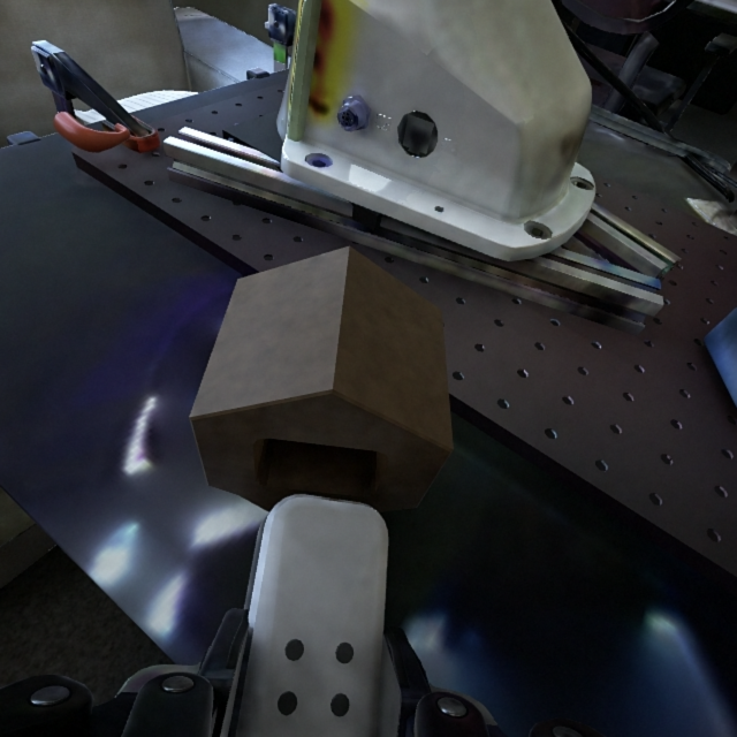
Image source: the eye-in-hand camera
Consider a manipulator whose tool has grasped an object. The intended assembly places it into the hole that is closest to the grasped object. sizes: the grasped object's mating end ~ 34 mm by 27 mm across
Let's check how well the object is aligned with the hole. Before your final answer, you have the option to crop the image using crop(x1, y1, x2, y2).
crop(90, 297, 530, 737)
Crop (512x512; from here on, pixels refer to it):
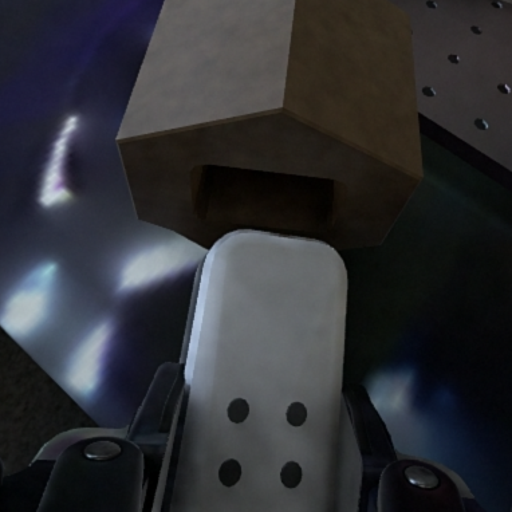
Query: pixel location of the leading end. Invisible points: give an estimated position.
(273, 241)
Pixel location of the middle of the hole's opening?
(266, 201)
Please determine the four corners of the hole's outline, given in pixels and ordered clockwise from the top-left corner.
(189, 161), (351, 181), (329, 233), (193, 218)
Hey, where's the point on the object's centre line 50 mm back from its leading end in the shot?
(244, 484)
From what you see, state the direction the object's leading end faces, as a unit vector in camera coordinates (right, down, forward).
[0.08, -0.88, 0.47]
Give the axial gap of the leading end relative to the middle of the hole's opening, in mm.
8 mm
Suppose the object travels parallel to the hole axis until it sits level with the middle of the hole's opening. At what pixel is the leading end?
(276, 213)
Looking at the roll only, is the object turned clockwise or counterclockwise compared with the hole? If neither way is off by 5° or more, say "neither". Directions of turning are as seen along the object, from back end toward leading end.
clockwise
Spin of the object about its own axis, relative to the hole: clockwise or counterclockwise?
clockwise
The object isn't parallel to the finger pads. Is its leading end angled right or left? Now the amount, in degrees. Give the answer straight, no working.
left, 1°
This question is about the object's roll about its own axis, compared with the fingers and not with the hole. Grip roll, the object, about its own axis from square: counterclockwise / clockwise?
clockwise
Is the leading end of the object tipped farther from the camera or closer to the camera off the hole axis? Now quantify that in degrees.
closer, 11°
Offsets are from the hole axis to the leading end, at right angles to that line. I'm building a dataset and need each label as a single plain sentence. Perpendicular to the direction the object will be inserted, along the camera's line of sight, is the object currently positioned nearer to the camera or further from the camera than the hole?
It is positioned further from the camera.
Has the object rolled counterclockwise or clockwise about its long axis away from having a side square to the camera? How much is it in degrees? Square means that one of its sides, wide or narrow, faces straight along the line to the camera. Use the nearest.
clockwise, 12°
